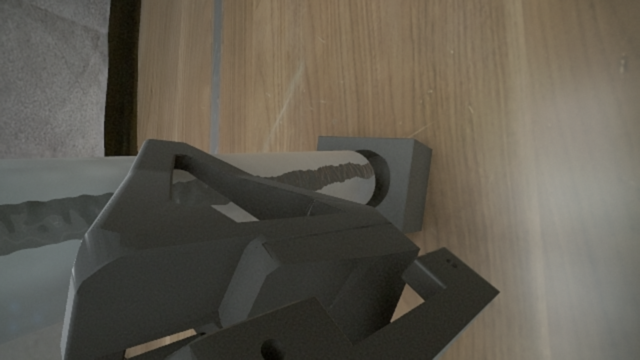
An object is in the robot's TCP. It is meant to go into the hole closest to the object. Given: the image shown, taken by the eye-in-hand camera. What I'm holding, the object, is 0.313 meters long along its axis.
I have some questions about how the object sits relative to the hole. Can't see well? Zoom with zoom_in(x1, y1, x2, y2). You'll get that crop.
zoom_in(210, 30, 460, 280)
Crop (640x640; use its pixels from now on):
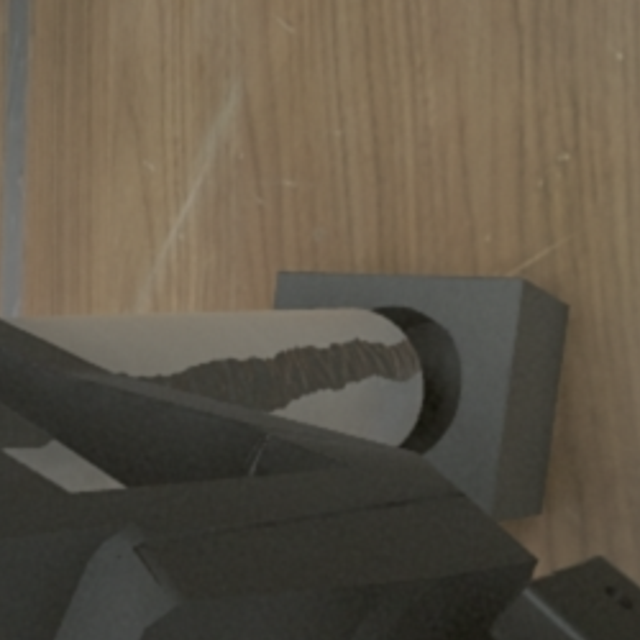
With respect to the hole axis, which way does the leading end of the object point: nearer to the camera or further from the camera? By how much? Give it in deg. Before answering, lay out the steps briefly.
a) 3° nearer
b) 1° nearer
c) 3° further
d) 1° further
Leading end at (352, 385)
50 mm back along its center line: (254, 404)
If it were straight, that would be at (250, 368)
The difference has a component of 8.5 px nearer to the camera
At about 3.24 px/mm, that's 8.5 / 3.24 = 2.6 mm
Its rear end leans asin(2.6 / 50) = 3° that way, so its leading end points further from the camera
So: c
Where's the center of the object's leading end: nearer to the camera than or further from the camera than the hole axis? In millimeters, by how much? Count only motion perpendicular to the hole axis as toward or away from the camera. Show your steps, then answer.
Leading end at (352, 385), hole at (384, 385)
Gap along the axis ≈ 4.7 mm
Pushed straight in, it lands at (360, 386)
Its miss has a component of 23.8 px further from the camera
Scale that way ≈ 2.94 px/mm
Offset = 23.8 / 2.94 = 8.1 mm
So: Further, 8.1 mm
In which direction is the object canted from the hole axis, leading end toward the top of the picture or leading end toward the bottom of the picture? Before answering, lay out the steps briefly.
Leading end at (352, 385)
50 mm back along its center line: (254, 404)
If it were straight, that would be at (250, 368)
The difference has a component of 34.8 px toward the bottom of the picture
At about 4.09 px/mm, that's 34.8 / 4.09 = 8.5 mm
Its rear end leans asin(8.5 / 50) = 10° that way, so its leading end points toward the top of the picture
So: Up
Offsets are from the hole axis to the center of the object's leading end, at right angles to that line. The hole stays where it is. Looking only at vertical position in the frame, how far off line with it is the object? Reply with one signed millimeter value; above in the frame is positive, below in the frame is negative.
-1.7 mm
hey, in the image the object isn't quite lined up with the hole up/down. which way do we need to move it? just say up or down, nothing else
up
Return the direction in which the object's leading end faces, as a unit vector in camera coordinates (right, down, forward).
[0.55, -0.09, 0.83]
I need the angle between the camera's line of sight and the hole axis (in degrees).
28°
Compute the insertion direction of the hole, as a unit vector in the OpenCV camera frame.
[0.58, 0.08, 0.81]
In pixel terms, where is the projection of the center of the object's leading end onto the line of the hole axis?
(377, 383)
